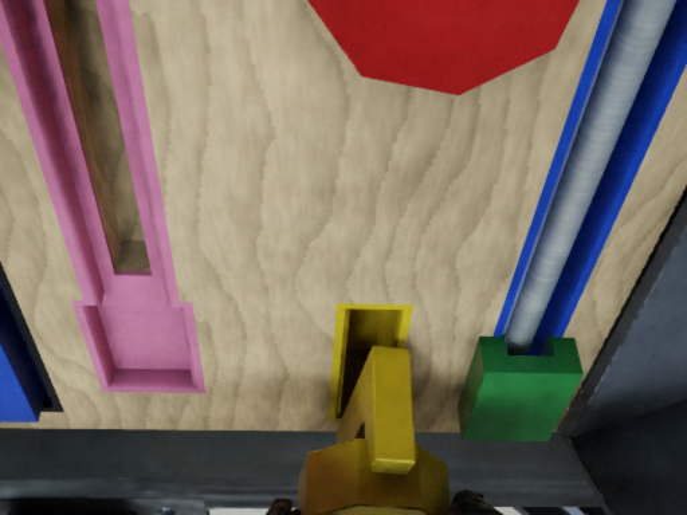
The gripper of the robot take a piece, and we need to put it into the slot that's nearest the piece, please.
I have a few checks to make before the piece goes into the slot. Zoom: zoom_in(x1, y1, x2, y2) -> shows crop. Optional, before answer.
zoom_in(230, 155, 590, 515)
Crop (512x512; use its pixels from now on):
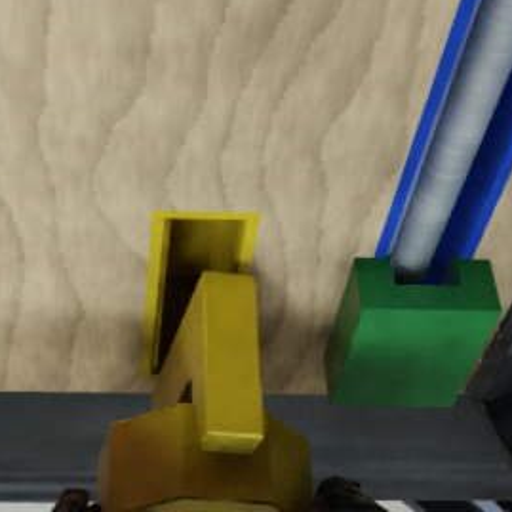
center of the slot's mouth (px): (194, 304)
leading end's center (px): (199, 337)
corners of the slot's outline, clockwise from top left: (167, 220), (244, 221), (216, 373), (152, 372)
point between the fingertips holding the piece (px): (204, 501)
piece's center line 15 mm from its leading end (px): (201, 439)
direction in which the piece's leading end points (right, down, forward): [0.00, -0.80, 0.60]
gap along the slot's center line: 1.8 mm
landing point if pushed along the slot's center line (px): (199, 326)
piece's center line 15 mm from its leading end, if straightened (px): (203, 438)
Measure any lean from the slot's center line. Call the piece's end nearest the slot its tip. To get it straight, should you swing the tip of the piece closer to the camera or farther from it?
farther
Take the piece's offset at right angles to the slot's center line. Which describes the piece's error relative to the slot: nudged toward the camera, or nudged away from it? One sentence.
It's nudged away from the camera.
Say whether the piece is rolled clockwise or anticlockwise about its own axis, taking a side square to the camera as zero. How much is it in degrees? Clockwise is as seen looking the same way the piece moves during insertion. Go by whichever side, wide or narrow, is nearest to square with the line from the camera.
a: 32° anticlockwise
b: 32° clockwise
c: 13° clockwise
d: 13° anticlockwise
c
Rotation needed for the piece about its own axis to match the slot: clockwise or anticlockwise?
anticlockwise
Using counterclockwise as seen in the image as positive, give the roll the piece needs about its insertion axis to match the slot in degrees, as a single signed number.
8
